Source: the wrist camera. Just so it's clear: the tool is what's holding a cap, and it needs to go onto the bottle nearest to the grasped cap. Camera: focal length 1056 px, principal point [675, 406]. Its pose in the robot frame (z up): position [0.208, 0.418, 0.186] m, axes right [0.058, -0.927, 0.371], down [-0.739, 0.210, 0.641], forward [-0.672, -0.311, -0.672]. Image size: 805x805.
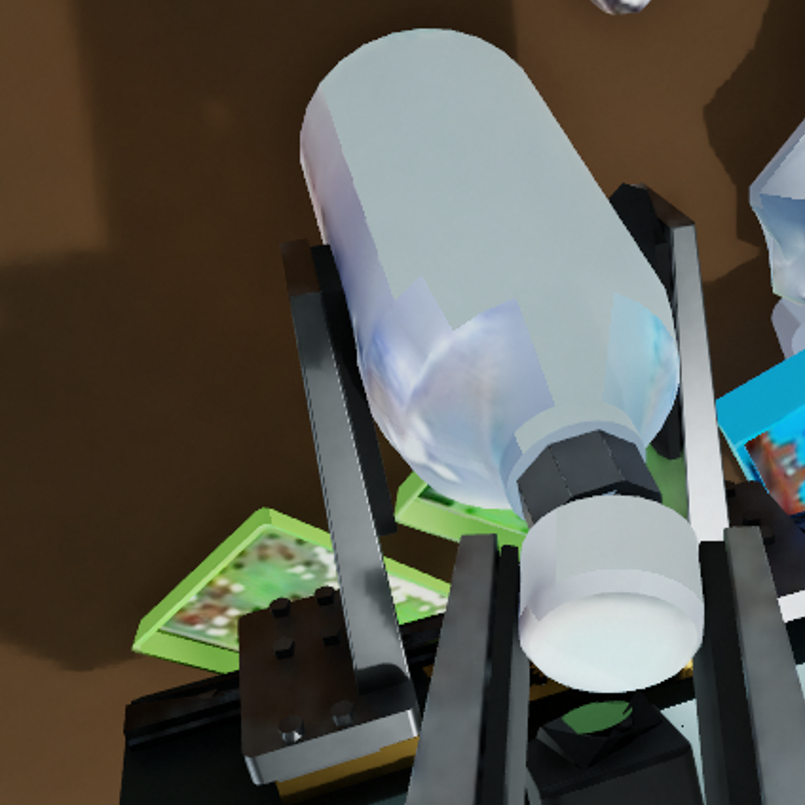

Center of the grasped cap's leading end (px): [610, 556]
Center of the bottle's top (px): [602, 530]
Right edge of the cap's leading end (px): [697, 537]
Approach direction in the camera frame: [-0.37, -0.64, 0.67]
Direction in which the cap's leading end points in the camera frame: [-0.08, -0.67, 0.74]
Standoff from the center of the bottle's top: 3.4 mm
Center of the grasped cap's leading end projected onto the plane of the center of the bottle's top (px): [601, 536]
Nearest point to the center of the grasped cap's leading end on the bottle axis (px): [611, 550]
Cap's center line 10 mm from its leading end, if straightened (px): [639, 620]
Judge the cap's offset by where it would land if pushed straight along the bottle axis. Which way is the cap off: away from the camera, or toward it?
away
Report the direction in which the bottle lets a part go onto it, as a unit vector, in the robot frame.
[0.00, 0.00, -1.00]
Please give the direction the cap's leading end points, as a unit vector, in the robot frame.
[-0.01, -0.30, -0.95]
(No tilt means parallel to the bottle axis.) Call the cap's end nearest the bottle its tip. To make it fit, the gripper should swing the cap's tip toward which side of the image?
Left
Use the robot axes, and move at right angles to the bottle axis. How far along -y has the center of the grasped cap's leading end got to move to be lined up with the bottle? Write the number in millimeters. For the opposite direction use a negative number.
0.1
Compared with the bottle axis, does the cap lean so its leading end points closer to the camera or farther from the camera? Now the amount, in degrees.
6° farther
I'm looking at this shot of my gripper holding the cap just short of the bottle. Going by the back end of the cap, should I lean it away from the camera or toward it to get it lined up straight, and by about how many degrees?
Away from the camera, 6°
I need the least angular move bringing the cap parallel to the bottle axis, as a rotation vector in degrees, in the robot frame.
[17, -1, 0]
